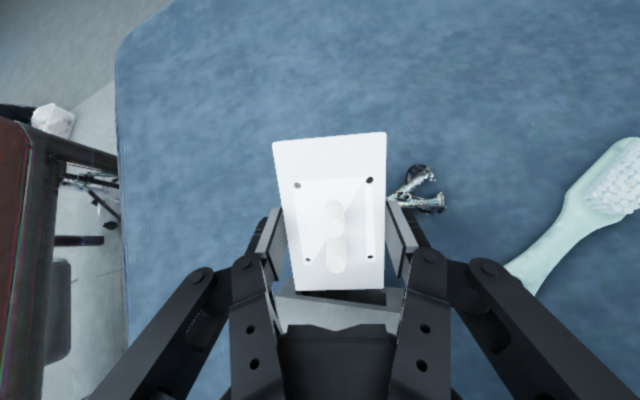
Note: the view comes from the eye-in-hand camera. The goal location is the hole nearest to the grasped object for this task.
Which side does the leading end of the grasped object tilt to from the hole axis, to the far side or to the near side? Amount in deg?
6° to the far side

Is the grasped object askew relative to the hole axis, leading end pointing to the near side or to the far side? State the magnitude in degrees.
6° to the far side

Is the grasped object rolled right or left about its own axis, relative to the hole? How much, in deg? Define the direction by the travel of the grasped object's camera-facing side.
12° right

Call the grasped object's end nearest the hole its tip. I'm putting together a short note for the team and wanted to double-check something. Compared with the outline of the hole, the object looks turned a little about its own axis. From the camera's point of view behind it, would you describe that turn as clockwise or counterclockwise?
Counterclockwise

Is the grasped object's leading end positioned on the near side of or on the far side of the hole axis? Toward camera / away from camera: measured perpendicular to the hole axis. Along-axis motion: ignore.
Far side

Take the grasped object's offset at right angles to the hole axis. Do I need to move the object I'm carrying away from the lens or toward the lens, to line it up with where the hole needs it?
I need to move it toward the lens.
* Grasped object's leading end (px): (338, 284)
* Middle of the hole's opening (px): (339, 293)
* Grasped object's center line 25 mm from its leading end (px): (336, 254)
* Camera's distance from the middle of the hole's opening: 15.4 cm
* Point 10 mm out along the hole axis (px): (338, 280)
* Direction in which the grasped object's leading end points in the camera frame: [0.09, 0.94, 0.33]
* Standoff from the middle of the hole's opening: 4.3 mm
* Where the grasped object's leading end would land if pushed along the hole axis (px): (339, 290)
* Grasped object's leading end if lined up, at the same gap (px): (338, 288)
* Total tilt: 6°
